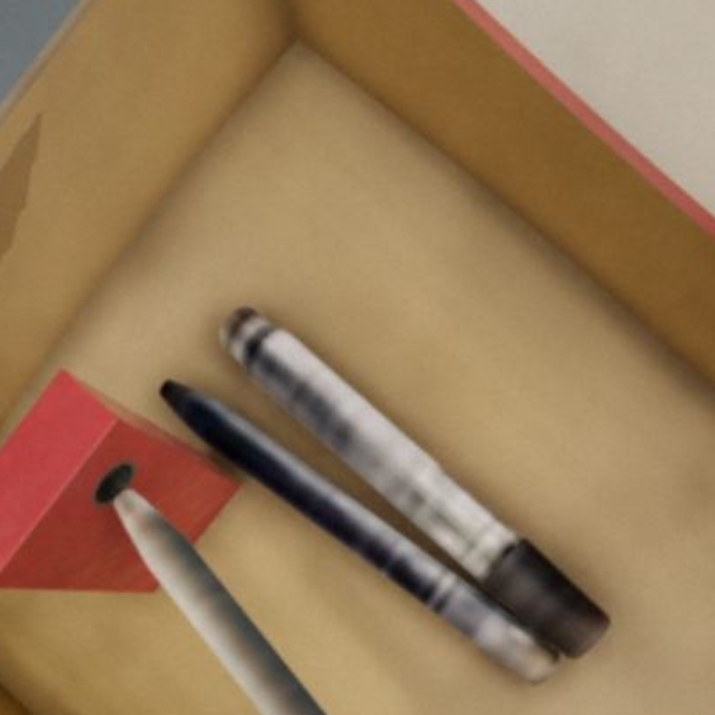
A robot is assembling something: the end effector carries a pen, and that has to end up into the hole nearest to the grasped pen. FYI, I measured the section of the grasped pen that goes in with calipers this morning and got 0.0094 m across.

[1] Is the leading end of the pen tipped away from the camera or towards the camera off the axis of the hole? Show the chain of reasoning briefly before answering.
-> If it were straight, the pen would be seen about 67° from end-on
It's seen about 60° from end-on
Its back end leans 67 - 60 = 7° towards the camera, so its leading end points away from the camera
Answer: away
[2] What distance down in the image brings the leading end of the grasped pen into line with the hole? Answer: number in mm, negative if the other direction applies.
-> -0.9
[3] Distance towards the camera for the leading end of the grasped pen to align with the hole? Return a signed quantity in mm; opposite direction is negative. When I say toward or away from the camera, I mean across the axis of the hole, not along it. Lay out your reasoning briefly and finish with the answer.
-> Leading end at (124, 498), hole at (114, 483)
Gap along the axis ≈ 2.5 mm
Pushed straight in, it lands at (116, 491)
Its miss has a component of 6.6 px away from the camera
Scale that way ≈ 1.87 px/mm
Offset = 6.6 / 1.87 = 3.5 mm
Answer: +3.5
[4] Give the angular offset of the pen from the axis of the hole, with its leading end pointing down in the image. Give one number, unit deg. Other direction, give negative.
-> -9
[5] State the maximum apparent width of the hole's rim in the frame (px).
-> 49
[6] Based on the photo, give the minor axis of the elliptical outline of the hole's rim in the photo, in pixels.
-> 21
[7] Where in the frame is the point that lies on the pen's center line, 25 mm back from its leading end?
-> (187, 578)
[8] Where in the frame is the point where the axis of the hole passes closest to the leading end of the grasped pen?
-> (122, 491)
